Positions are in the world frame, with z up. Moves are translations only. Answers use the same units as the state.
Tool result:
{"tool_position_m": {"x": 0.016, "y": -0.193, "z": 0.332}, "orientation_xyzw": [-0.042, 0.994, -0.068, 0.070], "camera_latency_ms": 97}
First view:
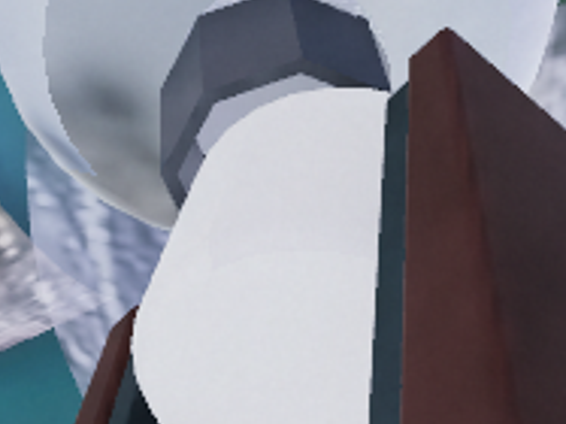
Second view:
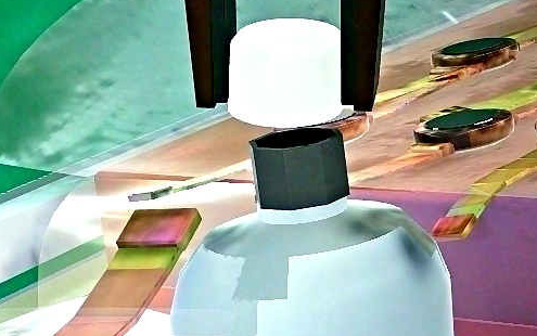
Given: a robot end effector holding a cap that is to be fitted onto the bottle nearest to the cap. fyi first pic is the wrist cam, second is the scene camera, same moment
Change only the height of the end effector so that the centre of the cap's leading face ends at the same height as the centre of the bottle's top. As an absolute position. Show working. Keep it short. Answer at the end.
Now at {"x": 0.016, "y": -0.193, "z": 0.332}
Move by {"x": 0.000, "y": 0.000, "z": -0.007}
x: 0.016 + 0.000 = 0.016
y: -0.193 + 0.000 = -0.193
z: 0.332 - 0.007 = 0.325
Answer: {"x": 0.016, "y": -0.193, "z": 0.325}

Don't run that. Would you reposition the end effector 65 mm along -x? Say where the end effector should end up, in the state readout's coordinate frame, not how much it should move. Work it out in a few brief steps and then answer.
Now at {"x": 0.016, "y": -0.193, "z": 0.332}
Move by {"x": -0.065, "y": 0.000, "z": 0.000}
x: 0.016 - 0.065 = -0.049
y: -0.193 + 0.000 = -0.193
z: 0.332 + 0.000 = 0.332
Answer: {"x": -0.049, "y": -0.193, "z": 0.332}
